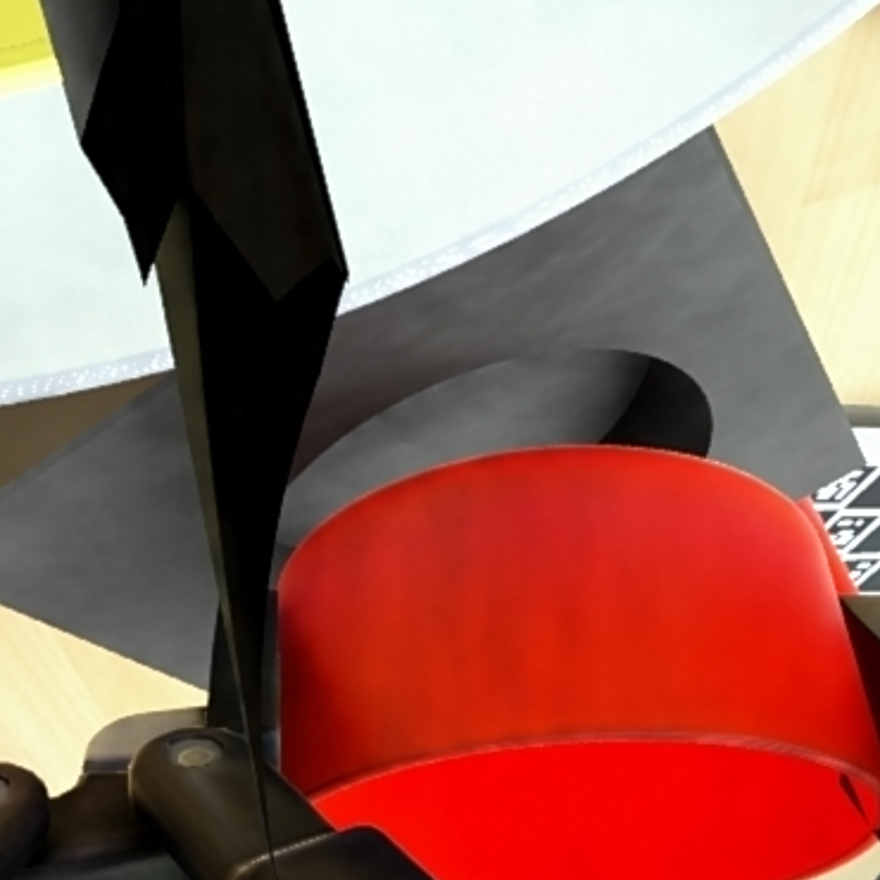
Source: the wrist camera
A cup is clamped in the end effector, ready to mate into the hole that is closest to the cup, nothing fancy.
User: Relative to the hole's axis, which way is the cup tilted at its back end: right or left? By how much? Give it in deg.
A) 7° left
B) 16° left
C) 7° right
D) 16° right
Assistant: B
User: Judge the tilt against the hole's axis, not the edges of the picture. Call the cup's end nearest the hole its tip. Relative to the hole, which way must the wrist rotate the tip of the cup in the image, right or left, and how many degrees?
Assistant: Left, 16 degrees
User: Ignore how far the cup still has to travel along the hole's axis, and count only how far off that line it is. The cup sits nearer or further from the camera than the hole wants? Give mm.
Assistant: Nearer, 21.7 mm.
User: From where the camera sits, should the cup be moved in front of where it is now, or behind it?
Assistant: behind
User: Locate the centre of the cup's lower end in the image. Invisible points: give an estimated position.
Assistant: [540, 583]
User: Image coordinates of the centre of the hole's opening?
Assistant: [483, 518]
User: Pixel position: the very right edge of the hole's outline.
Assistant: [712, 416]
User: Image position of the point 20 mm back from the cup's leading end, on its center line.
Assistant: [556, 724]
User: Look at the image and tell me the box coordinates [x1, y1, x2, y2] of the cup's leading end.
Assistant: [280, 435, 812, 687]
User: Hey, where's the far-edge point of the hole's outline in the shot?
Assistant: [528, 612]
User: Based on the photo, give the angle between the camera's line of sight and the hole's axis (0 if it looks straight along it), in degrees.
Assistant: 60°
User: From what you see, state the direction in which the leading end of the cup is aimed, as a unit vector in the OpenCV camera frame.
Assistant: [-0.01, -0.85, 0.53]
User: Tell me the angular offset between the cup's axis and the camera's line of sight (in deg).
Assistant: 62°
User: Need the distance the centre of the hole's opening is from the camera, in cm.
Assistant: 20.6 cm
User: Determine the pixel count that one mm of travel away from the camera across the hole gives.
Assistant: 3.1
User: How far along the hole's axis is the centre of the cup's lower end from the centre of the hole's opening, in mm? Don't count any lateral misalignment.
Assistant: 24.8 mm
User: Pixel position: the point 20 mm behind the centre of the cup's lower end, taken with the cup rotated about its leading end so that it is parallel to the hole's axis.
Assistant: [602, 715]
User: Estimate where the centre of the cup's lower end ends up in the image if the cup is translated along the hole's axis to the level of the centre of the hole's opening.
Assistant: [474, 441]
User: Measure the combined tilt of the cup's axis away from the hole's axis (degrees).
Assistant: 17°
